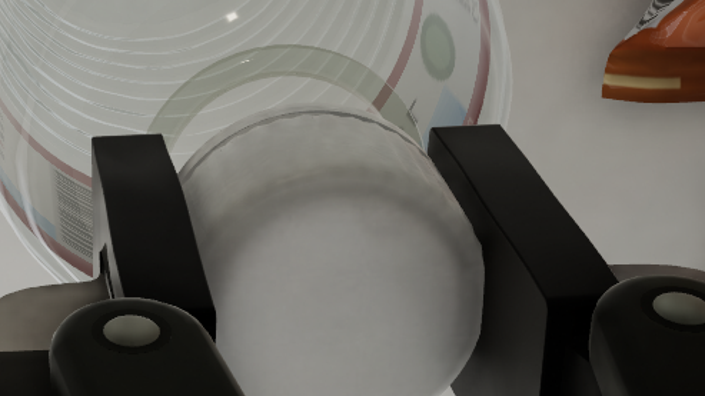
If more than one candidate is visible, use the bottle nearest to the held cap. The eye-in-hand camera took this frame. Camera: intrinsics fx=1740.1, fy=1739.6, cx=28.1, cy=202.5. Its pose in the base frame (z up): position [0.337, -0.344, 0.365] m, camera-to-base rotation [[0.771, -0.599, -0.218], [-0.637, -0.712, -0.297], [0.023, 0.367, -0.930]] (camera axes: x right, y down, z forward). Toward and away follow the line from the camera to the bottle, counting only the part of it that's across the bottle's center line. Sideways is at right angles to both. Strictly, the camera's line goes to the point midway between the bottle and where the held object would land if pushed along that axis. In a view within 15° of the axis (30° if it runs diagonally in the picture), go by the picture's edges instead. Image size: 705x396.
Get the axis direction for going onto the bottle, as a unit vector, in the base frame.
[0.00, 0.00, -1.00]
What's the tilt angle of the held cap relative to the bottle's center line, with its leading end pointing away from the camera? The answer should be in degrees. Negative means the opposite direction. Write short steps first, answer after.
Leading end at (303, 242)
10 mm back along its center line: (322, 287)
If it were straight, that would be at (322, 285)
The difference has a component of 1.9 px farther from the camera
At about 9.95 px/mm, that's 1.9 / 9.95 = 0.2 mm
Its back end leans asin(0.2 / 10) = 1° that way, so its leading end points closer to the camera
=> -1
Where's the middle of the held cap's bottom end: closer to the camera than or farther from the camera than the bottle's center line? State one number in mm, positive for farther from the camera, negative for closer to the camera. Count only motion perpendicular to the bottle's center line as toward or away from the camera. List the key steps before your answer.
Leading end at (303, 242), bottle at (281, 190)
Gap along the axis ≈ 9.3 mm
Pushed straight on, it lands at (287, 206)
Its miss has a component of 17.1 px farther from the camera
Scale that way ≈ 9.14 px/mm
Offset = 17.1 / 9.14 = 1.9 mm
=> 1.9
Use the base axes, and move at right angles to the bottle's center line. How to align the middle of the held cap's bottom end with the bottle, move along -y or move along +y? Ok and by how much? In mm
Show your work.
Move right ≈ 0.1 mm, along [0.97, -0.26, 0.00]
Move farther from the camera ≈ -1.9 mm, along [-0.26, -0.97, 0.00]
y: 0.1 × -0.26 + -1.9 × -0.97 = 1.8 mm
=> +y, 1.8 mm
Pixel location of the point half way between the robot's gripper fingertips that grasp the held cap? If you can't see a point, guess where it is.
(288, 215)
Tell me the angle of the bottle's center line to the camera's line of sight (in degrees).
23°
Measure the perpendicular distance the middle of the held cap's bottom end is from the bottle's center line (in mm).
1.9 mm
